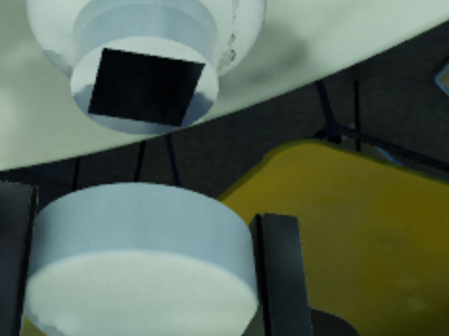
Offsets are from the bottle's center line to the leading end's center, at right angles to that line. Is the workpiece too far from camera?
Yes
